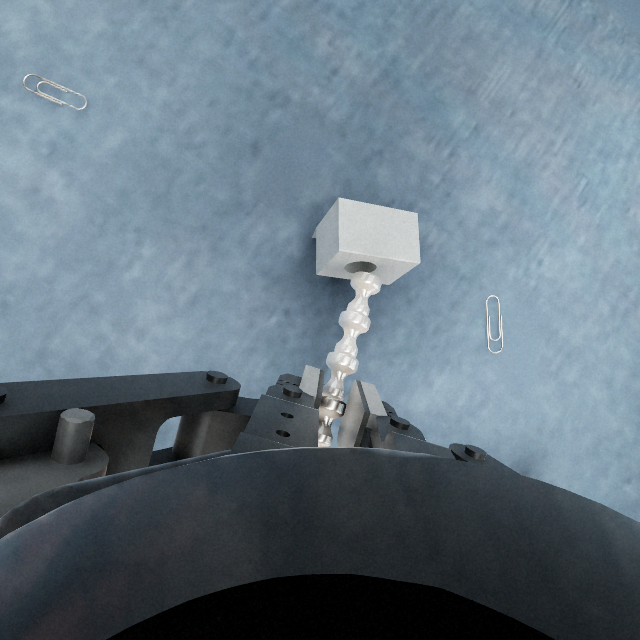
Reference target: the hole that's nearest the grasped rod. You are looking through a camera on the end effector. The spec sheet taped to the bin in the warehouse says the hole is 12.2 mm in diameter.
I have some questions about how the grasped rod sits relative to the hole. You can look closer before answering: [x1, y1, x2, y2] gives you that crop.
[290, 210, 470, 390]
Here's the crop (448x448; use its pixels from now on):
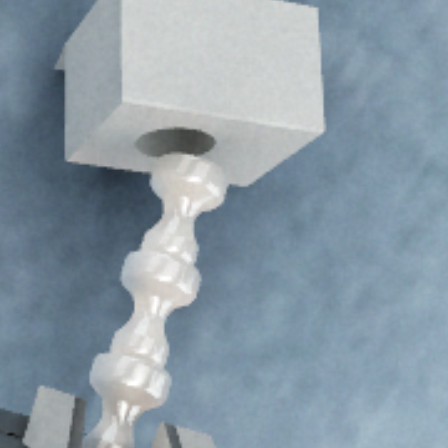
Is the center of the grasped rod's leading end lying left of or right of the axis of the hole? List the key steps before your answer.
Leading end at (193, 168), hole at (175, 143)
Gap along the axis ≈ 3.4 mm
Pushed straight in, it lands at (192, 147)
Its miss has a component of 17.3 px right
Scale that way ≈ 6.58 px/mm
Offset = 17.3 / 6.58 = 2.6 mm
Answer: Right
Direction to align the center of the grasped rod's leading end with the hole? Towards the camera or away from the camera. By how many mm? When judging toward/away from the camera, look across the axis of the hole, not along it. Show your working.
Leading end at (193, 168), hole at (175, 143)
Gap along the axis ≈ 3.4 mm
Pushed straight in, it lands at (192, 147)
Its miss has a component of 4.6 px away from the camera
Scale that way ≈ 2.53 px/mm
Offset = 4.6 / 2.53 = 1.8 mm
Answer: 1.8 mm towards
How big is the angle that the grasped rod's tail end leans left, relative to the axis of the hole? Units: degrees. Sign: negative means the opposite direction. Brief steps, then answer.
Leading end at (193, 168)
30 mm back along its center line: (139, 352)
If it were straight, that would be at (197, 361)
The difference has a component of 58.0 px left
At about 6.91 px/mm, that's 58.0 / 6.91 = 8.4 mm
Its tail end leans asin(8.4 / 30) = 16° that way, so its leading end points right
Answer: 16
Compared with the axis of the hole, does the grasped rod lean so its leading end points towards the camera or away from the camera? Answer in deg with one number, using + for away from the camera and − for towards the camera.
3
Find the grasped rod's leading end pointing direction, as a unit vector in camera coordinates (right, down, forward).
[0.29, -0.91, 0.29]
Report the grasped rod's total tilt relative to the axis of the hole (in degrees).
16
